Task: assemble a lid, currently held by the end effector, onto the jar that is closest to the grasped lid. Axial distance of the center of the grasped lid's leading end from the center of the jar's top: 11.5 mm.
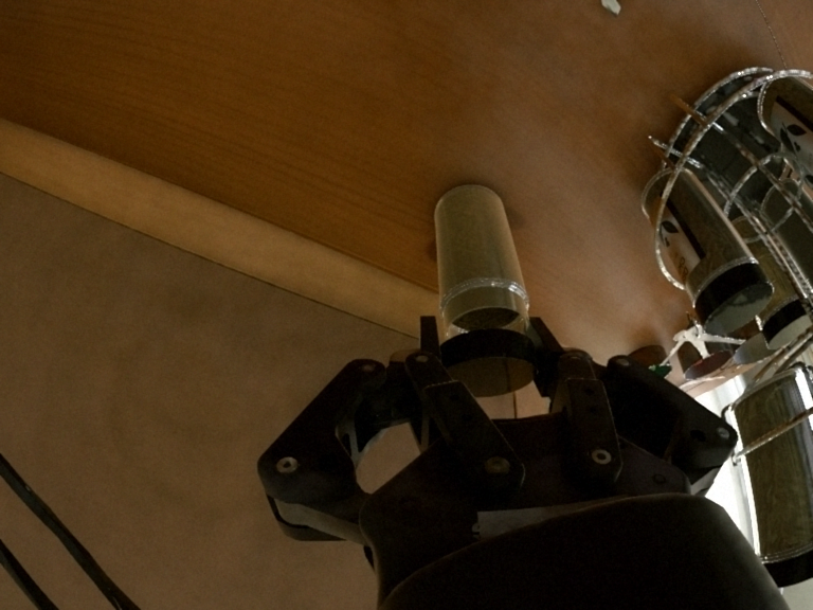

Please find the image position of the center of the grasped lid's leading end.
(484, 354)

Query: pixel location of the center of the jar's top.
(487, 332)

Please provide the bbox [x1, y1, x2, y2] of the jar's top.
[444, 305, 530, 353]

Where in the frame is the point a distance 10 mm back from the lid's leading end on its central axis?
(486, 374)

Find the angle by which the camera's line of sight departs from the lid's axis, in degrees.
63

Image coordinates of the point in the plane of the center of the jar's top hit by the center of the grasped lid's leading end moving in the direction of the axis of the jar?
(482, 333)

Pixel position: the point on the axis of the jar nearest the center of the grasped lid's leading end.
(490, 353)

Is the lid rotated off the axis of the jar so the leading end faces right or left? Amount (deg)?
1° right

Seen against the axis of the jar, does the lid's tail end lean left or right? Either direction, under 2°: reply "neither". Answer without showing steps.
neither

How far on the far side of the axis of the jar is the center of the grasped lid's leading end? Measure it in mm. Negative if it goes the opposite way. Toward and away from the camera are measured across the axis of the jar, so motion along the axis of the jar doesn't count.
+0.2

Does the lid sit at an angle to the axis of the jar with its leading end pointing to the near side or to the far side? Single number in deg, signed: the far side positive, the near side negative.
-2

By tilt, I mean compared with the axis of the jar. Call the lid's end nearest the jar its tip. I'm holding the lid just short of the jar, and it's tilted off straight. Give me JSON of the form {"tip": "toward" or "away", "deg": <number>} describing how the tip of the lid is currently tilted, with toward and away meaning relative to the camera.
{"tip": "toward", "deg": 2}

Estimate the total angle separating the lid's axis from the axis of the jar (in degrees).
2
